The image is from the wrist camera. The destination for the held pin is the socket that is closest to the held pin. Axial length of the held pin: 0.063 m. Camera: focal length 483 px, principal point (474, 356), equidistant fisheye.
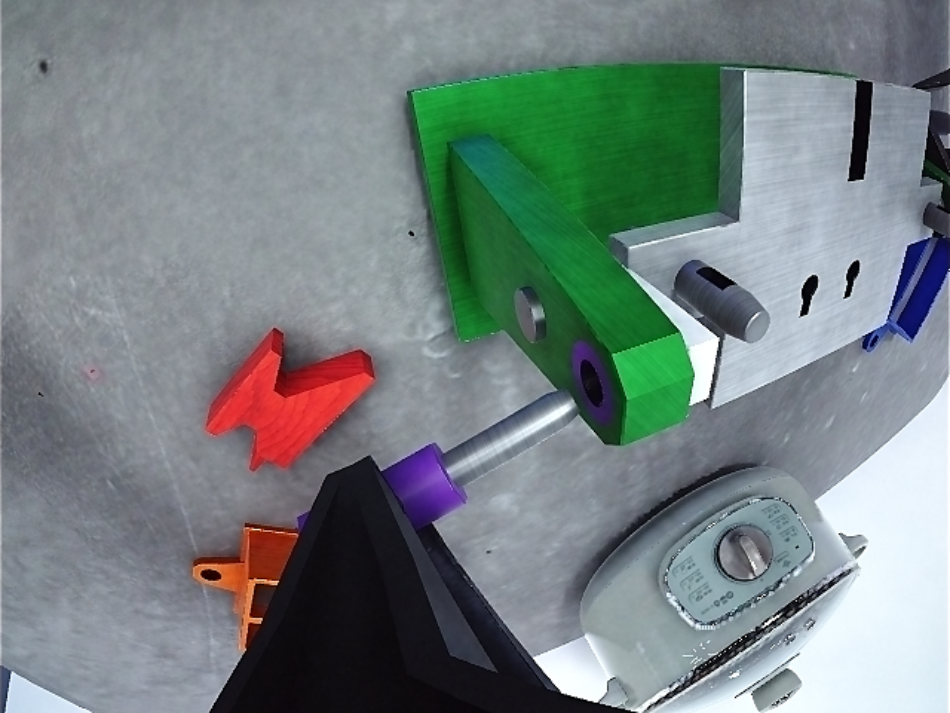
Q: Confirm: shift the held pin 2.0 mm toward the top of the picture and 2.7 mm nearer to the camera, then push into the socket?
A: Not yet. Swing the held pin's tail end 12° toward the top of the picture and 8° nearer to the camera, pivoting on its leading end. Then make that move, and guide it straight in.
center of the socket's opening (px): (591, 383)
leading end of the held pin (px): (572, 400)
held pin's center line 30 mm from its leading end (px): (446, 474)
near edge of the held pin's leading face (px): (575, 400)
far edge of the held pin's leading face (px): (570, 400)
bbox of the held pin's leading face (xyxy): [564, 386, 581, 414]
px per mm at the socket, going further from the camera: 1.6
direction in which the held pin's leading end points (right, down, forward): [0.86, -0.50, 0.02]
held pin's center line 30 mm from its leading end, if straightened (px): (432, 446)
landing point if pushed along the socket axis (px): (590, 394)
